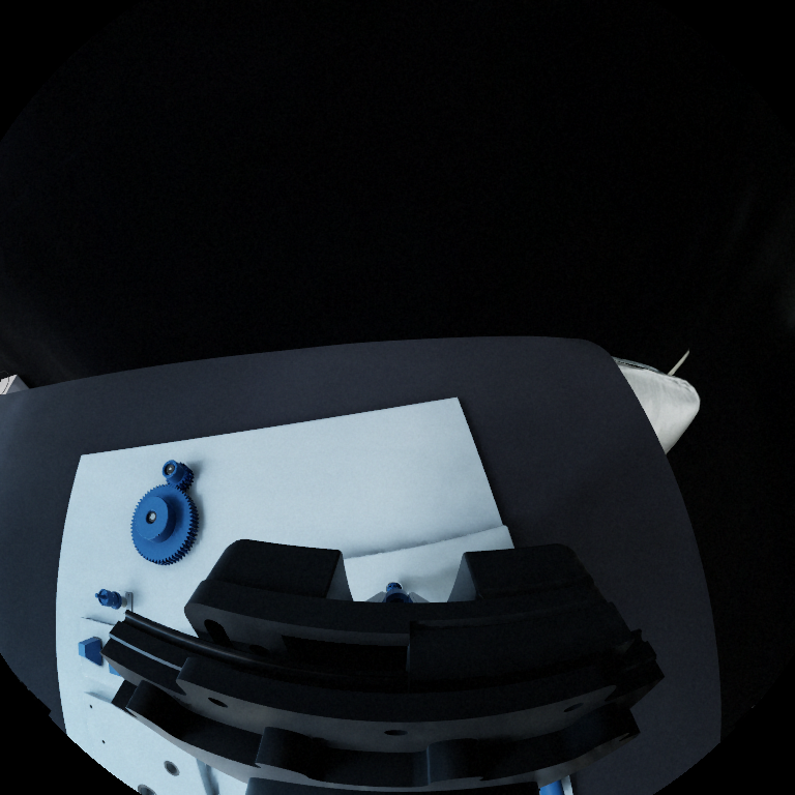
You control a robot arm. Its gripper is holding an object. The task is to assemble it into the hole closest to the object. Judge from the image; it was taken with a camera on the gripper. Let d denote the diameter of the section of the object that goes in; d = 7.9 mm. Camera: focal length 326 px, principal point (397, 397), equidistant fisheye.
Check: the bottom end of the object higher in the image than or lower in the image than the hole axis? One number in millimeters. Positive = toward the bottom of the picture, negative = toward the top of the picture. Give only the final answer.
+0.2
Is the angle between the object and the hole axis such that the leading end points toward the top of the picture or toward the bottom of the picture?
Up
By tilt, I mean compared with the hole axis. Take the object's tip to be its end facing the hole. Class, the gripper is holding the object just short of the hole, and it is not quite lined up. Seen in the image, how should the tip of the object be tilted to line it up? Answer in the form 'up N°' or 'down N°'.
down 21°
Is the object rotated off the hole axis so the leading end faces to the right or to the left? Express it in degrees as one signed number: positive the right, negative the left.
-4
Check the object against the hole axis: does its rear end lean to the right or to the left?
Right
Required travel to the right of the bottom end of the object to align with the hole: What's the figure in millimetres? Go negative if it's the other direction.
-0.2
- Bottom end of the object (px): (394, 588)
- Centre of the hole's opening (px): (394, 589)
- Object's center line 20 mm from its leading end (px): (396, 599)
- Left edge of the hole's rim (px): (386, 588)
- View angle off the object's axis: 17°
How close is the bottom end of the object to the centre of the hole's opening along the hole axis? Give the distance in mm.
Unclear when looking along the axis: about 0 to 12 mm. A side view would help.
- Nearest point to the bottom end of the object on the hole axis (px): (393, 588)
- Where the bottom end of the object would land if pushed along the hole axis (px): (394, 589)
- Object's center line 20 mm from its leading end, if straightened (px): (393, 585)
